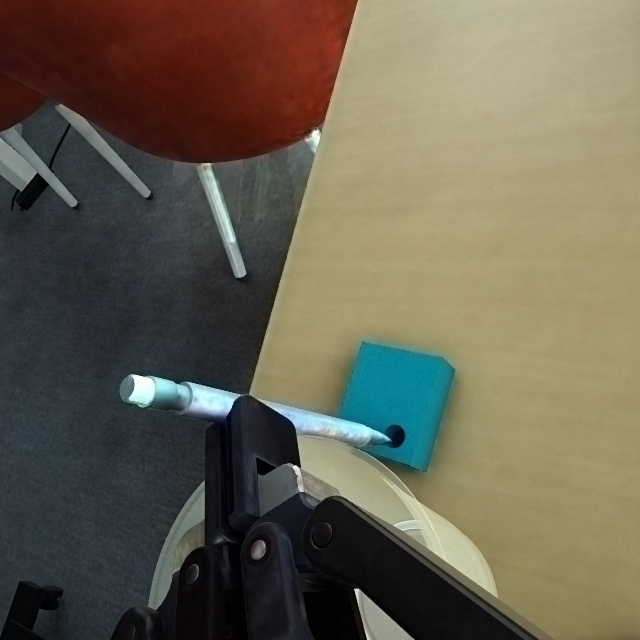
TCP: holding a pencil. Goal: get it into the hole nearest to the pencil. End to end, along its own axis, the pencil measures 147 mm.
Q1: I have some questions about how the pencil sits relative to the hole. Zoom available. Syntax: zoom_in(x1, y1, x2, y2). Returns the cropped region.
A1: zoom_in(330, 400, 430, 500)
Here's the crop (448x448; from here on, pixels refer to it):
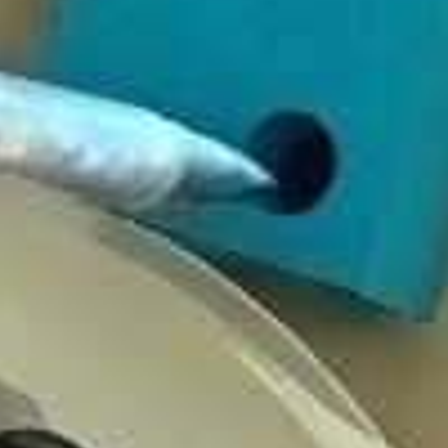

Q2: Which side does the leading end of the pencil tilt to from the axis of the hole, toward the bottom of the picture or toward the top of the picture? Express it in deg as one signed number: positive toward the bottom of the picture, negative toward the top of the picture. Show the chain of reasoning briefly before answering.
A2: Leading end at [276, 187]
30 mm back along its center line: [139, 156]
If it were straight, that would be at [149, 128]
The difference has a component of 29.2 px toward the bottom of the picture
At about 11.26 px/mm, that's 29.2 / 11.26 = 2.6 mm
Its rear end leans asin(2.6 / 30) = 5° that way, so its leading end points toward the top of the picture
=> -5

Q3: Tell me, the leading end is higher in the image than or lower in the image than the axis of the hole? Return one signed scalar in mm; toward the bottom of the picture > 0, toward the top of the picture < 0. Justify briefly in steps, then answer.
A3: Leading end at [276, 187], hole at [286, 162]
Gap along the axis ≈ 1.4 mm
Pushed straight in, it lands at [281, 190]
Its miss has a component of 27.1 px toward the bottom of the picture
Scale that way ≈ 10.07 px/mm
Offset = 27.1 / 10.07 = 2.7 mm
=> 2.7

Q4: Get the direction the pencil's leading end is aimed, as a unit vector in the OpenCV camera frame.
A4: [0.52, 0.28, 0.81]

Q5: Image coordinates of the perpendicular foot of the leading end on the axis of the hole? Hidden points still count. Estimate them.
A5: [281, 160]

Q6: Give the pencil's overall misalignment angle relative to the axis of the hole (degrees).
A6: 5 deg
